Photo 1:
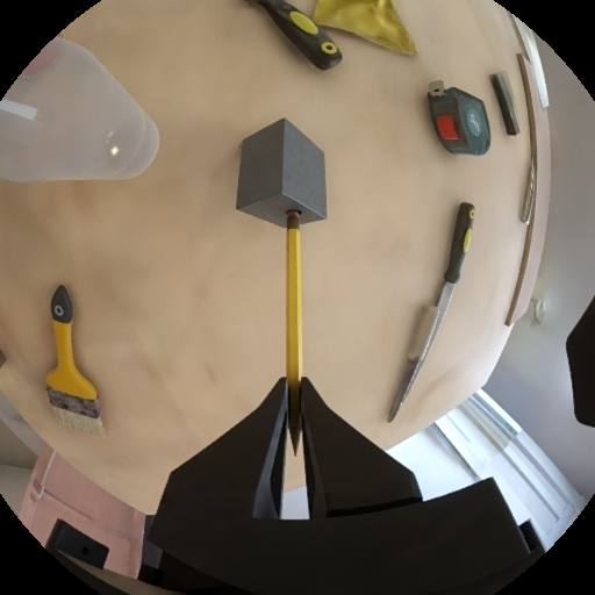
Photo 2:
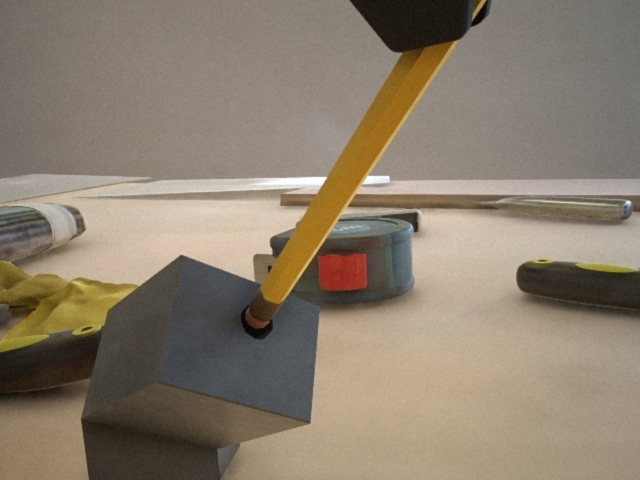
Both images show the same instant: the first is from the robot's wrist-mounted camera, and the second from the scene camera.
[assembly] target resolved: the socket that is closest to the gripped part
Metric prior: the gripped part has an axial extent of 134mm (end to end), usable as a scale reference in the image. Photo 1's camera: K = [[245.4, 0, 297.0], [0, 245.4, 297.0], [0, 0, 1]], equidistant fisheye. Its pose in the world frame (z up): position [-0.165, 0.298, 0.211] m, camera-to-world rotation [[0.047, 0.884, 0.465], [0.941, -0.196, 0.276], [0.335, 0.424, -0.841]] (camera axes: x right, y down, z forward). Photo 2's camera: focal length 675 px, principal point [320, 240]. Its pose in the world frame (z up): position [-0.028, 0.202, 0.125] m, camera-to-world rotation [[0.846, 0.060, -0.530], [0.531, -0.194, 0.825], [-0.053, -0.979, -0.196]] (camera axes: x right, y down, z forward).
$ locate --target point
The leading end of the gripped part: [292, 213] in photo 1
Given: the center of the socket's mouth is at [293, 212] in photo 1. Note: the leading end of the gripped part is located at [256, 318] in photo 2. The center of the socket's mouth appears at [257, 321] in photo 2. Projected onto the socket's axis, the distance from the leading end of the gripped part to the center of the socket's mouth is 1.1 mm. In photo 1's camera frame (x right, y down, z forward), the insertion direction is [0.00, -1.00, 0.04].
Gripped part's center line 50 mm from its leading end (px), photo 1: [293, 288]
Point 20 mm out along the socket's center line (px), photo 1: [293, 243]
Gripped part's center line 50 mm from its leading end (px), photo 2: [326, 208]
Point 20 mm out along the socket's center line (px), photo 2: [297, 300]
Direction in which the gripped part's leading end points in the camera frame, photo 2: [-0.39, 0.59, 0.71]
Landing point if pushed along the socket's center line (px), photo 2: [254, 319]
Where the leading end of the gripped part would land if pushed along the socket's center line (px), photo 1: [292, 212]
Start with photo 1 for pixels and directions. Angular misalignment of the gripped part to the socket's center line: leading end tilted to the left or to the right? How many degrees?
Left, 0.6°
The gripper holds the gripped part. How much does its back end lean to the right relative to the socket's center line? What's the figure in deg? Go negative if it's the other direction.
+0.6
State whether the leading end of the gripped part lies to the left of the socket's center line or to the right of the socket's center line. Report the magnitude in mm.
Left, 0.4 mm
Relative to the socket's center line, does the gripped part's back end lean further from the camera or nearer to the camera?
Nearer
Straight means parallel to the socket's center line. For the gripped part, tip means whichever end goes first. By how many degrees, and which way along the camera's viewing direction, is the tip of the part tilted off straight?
17.8° away from the camera
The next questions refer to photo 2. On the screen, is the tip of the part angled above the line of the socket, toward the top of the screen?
No
